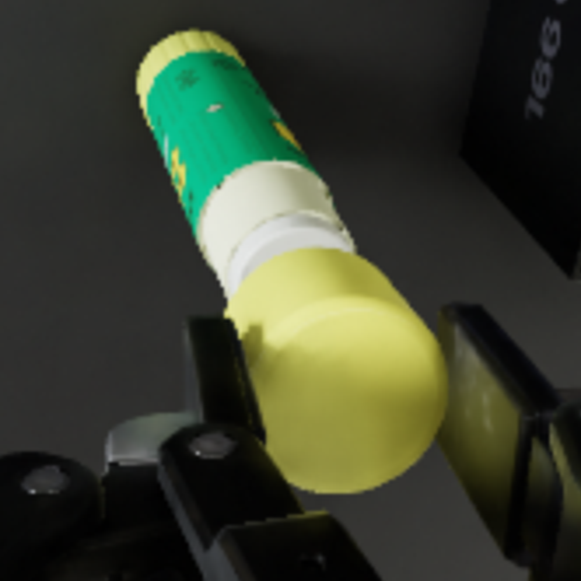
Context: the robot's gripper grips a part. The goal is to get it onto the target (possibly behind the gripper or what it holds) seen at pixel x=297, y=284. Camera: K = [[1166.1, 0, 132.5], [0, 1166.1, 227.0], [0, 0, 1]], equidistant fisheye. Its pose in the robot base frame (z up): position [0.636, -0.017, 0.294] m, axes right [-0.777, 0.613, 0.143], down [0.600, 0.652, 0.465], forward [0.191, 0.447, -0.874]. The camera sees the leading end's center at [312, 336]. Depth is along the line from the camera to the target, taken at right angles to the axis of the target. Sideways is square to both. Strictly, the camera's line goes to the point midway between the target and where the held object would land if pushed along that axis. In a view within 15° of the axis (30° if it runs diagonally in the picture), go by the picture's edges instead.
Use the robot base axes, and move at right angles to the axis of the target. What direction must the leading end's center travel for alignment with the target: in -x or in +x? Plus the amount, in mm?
+x, 0.4 mm
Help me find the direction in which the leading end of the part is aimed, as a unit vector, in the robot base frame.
[0.07, 0.27, -0.96]
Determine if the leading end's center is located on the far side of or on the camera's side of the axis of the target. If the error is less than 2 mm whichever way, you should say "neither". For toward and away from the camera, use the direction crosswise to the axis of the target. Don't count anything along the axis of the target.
Camera's side
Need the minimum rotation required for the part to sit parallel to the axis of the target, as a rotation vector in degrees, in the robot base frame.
[-16, 4, 0]
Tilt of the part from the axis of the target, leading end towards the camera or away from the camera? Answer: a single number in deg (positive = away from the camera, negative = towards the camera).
16
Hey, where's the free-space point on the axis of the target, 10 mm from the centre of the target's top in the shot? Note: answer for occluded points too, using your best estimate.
[312, 312]
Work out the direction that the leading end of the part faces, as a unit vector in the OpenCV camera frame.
[-0.03, -0.23, 0.97]
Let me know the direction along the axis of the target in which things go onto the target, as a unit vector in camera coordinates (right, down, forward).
[-0.14, -0.46, 0.87]
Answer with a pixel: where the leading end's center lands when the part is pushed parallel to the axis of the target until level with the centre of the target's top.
[267, 246]
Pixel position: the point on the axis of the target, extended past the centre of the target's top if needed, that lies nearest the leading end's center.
[345, 376]
